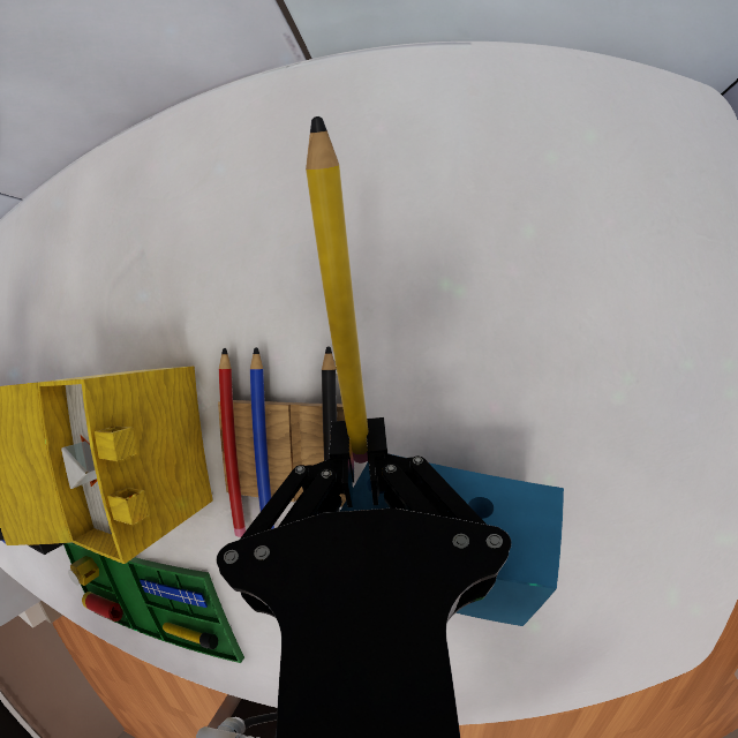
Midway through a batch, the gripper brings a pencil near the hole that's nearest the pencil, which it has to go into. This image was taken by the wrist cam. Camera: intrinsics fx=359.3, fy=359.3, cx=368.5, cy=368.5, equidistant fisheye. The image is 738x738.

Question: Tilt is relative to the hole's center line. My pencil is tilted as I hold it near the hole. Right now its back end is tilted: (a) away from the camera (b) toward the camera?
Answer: b
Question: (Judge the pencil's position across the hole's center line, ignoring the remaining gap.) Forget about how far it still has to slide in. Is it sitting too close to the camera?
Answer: No
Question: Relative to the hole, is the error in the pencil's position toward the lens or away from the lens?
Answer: Away from the lens
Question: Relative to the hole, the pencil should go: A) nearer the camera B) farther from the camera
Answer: A
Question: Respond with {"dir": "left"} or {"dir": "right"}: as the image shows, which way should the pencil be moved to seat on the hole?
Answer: {"dir": "right"}
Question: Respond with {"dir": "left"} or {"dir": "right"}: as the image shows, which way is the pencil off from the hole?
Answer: {"dir": "left"}
